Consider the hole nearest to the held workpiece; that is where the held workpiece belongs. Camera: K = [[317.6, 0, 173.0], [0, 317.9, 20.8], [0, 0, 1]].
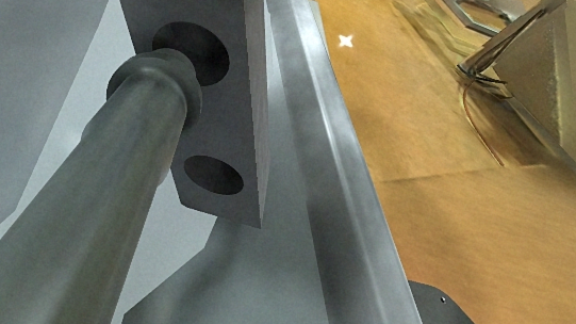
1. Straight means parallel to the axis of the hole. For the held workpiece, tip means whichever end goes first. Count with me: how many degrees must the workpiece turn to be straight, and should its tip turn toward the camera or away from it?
23 degrees, toward the camera.
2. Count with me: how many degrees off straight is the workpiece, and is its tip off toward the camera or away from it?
23 degrees, away from the camera.
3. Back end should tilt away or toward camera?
away
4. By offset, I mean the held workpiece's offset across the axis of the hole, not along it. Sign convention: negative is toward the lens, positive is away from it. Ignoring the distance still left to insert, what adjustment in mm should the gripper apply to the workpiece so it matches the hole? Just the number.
-6.0
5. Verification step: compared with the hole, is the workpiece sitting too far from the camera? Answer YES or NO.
YES
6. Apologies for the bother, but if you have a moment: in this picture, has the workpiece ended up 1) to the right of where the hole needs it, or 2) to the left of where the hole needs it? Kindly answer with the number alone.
2
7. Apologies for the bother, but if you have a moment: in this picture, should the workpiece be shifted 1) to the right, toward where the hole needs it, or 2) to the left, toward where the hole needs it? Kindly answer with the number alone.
1
